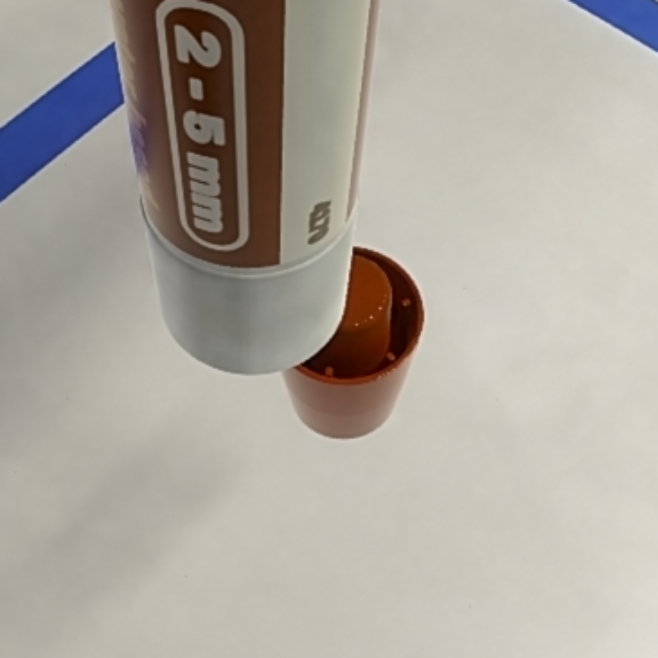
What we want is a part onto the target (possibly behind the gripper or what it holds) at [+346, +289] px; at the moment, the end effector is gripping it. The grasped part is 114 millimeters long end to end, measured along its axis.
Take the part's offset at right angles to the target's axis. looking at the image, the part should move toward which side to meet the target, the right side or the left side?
the right side

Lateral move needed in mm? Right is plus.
9.6 mm

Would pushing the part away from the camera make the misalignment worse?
No

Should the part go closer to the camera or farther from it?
Farther

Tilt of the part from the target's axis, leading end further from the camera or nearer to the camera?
Nearer

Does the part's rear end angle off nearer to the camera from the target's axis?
No

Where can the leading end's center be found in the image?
(252, 293)

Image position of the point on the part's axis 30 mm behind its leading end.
(246, 60)

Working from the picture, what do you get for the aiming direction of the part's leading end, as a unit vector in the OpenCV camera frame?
[0.01, 0.59, 0.81]

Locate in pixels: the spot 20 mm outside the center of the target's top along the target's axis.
(348, 182)

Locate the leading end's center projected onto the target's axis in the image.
(347, 224)

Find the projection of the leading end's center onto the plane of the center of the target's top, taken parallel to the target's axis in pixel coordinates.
(261, 352)

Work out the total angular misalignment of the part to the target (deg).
5°
